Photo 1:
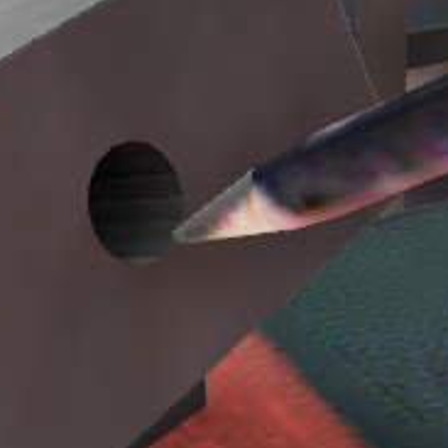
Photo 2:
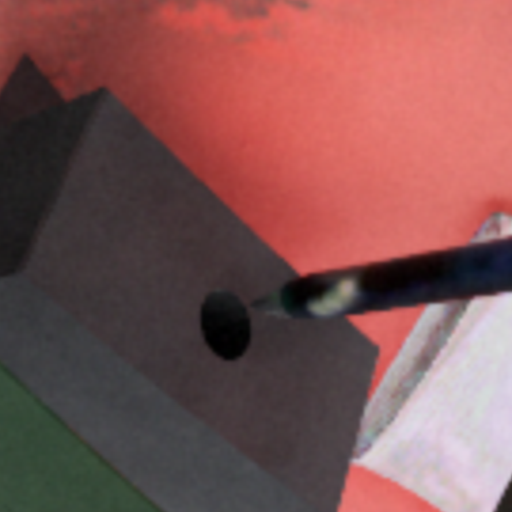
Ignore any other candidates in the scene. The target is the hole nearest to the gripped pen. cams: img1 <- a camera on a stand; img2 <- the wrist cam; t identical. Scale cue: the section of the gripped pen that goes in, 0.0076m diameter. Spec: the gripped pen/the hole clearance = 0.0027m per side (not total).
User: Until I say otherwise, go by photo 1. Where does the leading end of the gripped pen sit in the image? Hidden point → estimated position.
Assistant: [178, 237]

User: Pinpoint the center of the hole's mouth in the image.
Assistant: [137, 203]

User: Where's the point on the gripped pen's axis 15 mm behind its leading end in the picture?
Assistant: [284, 191]

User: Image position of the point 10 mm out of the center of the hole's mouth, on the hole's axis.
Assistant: [204, 198]

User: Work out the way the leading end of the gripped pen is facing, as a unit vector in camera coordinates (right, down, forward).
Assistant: [-0.76, 0.29, 0.59]

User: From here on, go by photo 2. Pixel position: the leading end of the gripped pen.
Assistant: [254, 305]

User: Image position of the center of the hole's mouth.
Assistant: [226, 324]

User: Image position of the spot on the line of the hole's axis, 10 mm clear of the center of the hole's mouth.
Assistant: [266, 315]

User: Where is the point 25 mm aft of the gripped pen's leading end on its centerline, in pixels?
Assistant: [336, 293]

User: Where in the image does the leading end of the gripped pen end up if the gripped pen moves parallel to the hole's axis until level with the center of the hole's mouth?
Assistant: [234, 310]

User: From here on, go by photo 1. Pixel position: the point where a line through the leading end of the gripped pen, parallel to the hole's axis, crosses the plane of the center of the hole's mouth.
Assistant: [146, 238]

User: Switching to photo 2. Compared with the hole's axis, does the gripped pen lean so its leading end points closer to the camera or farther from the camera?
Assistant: Farther

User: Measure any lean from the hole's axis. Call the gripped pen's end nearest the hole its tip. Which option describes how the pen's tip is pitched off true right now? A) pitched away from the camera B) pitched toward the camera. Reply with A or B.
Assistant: A

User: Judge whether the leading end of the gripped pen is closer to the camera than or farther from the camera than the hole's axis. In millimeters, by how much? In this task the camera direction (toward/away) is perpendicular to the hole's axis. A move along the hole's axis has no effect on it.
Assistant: 3 mm farther

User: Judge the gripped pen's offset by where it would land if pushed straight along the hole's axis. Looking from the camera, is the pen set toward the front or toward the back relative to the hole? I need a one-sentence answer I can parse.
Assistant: It is set toward the back.

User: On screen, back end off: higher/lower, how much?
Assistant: Lower, 3°

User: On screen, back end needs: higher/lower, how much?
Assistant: Higher, 3°

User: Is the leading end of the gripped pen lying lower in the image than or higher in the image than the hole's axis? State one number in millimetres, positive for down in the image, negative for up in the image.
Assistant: -2

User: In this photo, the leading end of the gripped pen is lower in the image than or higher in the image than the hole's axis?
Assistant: Higher

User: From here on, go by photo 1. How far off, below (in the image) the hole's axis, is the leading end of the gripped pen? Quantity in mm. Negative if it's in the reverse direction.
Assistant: +4

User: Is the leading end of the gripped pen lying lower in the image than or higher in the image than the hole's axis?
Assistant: Lower
